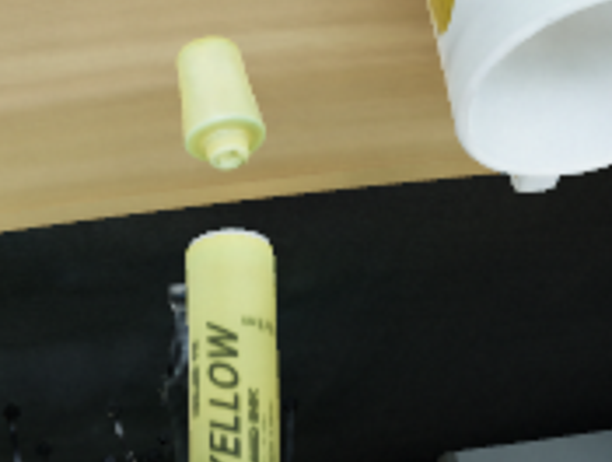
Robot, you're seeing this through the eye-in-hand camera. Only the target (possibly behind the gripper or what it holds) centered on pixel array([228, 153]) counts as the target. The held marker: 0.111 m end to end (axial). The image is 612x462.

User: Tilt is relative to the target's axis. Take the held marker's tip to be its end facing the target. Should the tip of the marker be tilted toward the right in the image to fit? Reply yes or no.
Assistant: no
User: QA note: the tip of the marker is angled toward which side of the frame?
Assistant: Right
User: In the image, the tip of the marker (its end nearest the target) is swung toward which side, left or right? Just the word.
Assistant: right
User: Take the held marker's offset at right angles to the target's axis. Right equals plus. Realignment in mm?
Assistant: 3.6 mm
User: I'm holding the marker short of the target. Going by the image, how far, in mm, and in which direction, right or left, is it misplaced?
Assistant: 3.6 mm, left
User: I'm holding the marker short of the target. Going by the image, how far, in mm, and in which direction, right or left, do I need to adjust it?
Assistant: 3.6 mm, right
